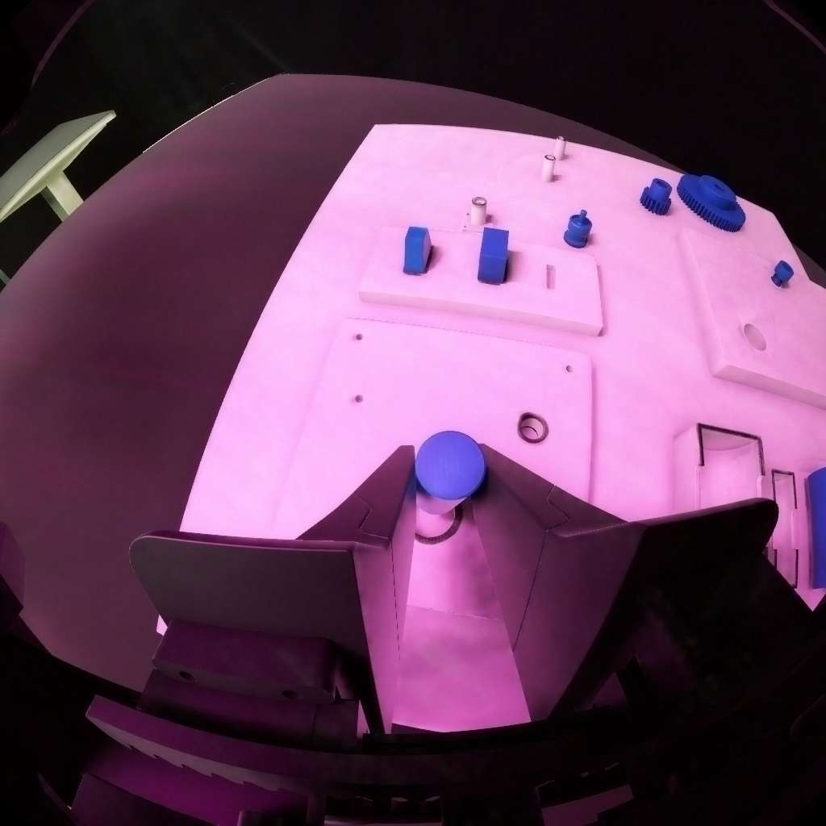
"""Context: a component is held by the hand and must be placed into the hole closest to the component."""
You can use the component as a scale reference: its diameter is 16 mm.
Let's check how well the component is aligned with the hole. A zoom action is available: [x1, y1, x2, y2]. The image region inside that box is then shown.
[350, 410, 530, 590]
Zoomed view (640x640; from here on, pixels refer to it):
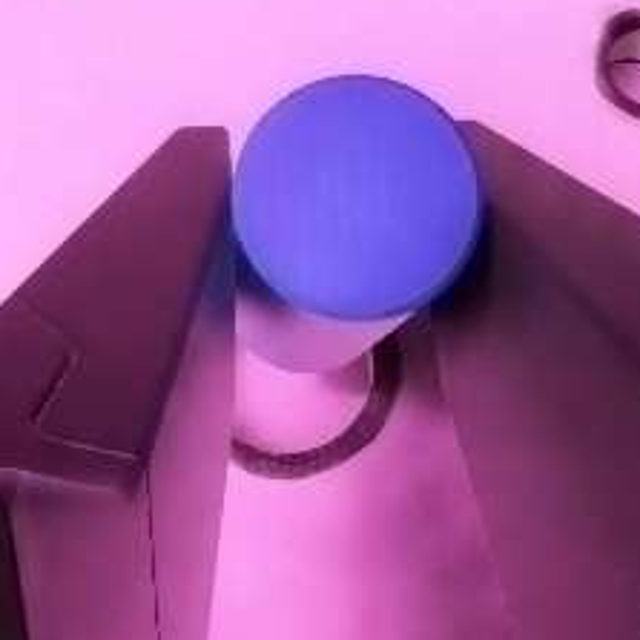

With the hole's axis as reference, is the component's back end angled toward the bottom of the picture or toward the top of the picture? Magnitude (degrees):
down, 5°

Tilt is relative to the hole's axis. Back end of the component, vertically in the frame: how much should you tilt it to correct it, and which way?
5°, up

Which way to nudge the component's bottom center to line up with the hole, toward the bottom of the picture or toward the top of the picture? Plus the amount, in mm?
down, 7 mm

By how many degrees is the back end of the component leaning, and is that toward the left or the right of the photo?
4°, toward the right.
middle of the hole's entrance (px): (286, 366)
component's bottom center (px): (306, 292)
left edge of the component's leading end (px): (224, 293)
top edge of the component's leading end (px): (305, 212)
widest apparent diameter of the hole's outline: 176 px
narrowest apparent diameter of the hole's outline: 169 px
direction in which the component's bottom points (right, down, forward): [-0.01, 0.32, 0.95]
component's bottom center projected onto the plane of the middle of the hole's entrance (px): (306, 296)
